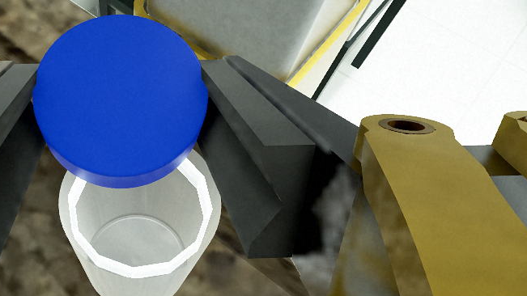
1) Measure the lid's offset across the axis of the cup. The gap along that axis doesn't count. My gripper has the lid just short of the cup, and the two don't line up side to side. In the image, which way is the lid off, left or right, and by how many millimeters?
Left, 5.4 mm

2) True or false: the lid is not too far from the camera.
False

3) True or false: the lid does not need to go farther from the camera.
True

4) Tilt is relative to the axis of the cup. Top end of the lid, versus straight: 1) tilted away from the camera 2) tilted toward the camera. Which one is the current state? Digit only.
2

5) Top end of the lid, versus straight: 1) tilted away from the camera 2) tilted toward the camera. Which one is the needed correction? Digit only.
1
